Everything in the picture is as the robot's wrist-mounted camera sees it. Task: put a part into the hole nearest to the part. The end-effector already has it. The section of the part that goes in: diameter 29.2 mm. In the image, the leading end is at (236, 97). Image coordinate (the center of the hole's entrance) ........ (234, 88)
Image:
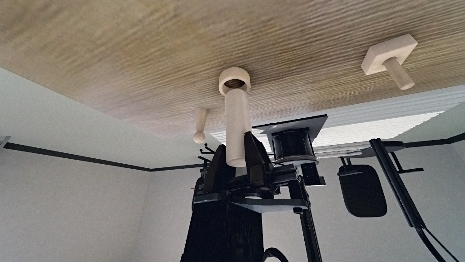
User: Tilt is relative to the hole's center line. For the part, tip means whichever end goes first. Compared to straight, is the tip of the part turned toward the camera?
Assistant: No
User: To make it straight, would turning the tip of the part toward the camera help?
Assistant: Yes
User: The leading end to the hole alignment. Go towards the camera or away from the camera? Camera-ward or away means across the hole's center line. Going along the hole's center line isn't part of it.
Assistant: towards
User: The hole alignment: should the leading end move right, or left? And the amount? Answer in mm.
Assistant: 1 mm left
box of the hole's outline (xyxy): [222, 79, 247, 96]
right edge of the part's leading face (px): (247, 96)
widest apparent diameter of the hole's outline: 25 px
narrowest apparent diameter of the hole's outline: 17 px
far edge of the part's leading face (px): (236, 104)
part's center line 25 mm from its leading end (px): (237, 111)
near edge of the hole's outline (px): (234, 79)
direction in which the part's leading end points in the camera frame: [-0.04, -0.86, 0.51]
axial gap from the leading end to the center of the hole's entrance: 5 mm
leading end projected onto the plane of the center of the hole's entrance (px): (235, 94)
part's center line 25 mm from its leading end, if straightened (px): (236, 113)
